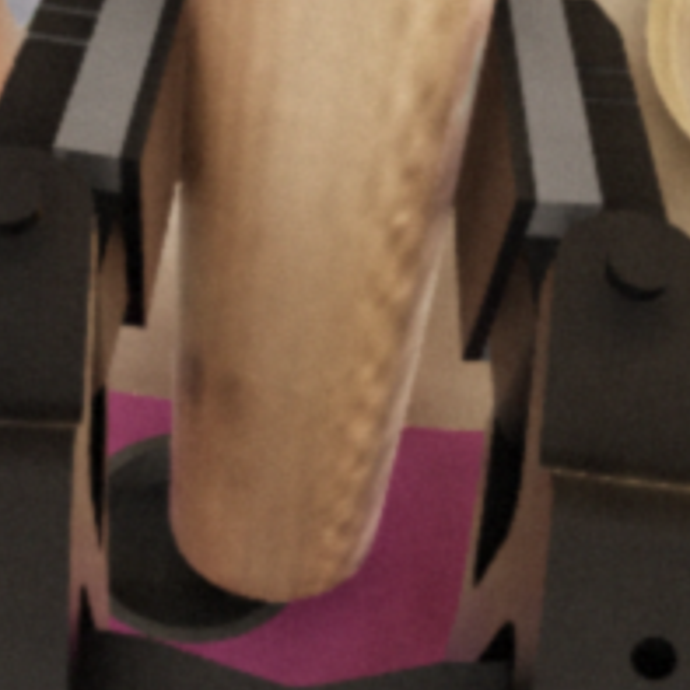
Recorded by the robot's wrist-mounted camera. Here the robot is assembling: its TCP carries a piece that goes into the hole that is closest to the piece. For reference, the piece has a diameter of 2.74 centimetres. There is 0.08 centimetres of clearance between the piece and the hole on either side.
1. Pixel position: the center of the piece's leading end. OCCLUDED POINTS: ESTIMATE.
(272, 521)
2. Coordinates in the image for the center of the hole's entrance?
(190, 533)
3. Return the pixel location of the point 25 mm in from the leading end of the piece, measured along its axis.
(287, 407)
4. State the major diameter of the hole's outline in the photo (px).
213 px
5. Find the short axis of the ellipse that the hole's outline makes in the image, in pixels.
182 px
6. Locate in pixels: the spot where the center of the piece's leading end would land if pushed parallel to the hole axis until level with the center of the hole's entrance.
(270, 535)
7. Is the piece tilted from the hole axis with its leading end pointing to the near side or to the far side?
near side
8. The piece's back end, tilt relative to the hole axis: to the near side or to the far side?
far side
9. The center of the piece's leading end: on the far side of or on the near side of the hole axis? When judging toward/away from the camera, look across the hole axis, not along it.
far side
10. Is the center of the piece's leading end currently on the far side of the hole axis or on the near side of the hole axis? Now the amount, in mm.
far side, 1.1 mm
